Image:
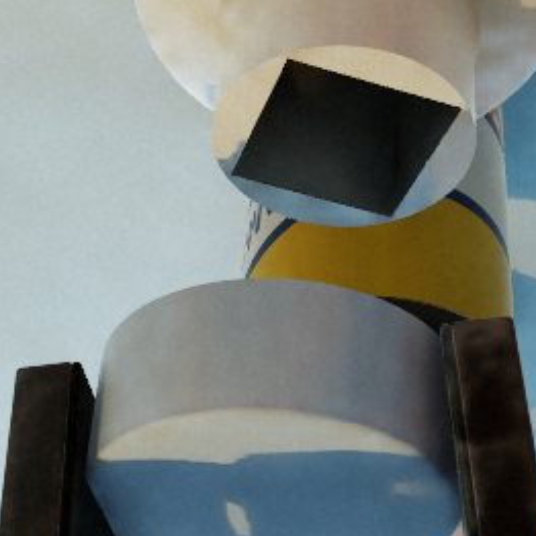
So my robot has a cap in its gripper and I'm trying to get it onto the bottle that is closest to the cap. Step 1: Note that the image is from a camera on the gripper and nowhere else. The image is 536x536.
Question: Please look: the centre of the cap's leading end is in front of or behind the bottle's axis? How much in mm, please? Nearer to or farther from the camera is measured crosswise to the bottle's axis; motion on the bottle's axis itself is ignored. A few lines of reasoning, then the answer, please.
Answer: Leading end at (279, 382), bottle at (342, 143)
Gap along the axis ≈ 28.7 mm
Pushed straight on, it lands at (292, 186)
Its miss has a component of 45.4 px away from the viewer
Scale that way ≈ 5.59 px/mm
Offset = 45.4 / 5.59 = 8.1 mm
=> Behind, 8.1 mm
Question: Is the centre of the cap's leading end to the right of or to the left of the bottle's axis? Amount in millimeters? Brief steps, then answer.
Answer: Leading end at (279, 382), bottle at (342, 143)
Gap along the axis ≈ 28.7 mm
Pushed straight on, it lands at (292, 186)
Its miss has a component of 47.2 px to the left
Scale that way ≈ 8.37 px/mm
Offset = 47.2 / 8.37 = 5.6 mm
=> Left, 5.6 mm
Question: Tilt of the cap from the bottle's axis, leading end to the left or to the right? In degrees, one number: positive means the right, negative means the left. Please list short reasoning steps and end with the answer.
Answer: Leading end at (279, 382)
10 mm back along its center line: (274, 463)
If it were straight, that would be at (274, 462)
The difference has a component of 0.4 px to the right
At about 9.46 px/mm, that's 0.4 / 9.46 = 0.0 mm
Its back end leans asin(0.0 / 10) = 0° that way
=> 0
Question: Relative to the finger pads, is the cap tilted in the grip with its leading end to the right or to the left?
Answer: Right
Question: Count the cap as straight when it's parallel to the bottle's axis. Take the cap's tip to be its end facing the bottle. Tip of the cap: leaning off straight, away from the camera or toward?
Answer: Toward
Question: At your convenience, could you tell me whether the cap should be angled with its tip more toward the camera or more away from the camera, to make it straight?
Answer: Away
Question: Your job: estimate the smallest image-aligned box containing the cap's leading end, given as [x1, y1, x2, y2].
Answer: [102, 277, 460, 469]
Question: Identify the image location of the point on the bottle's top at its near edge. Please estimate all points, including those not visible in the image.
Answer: (349, 45)
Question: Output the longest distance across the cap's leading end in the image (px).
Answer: 360 px
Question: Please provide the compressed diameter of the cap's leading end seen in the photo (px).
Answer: 189 px
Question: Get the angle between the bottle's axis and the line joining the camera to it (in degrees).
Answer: 47°
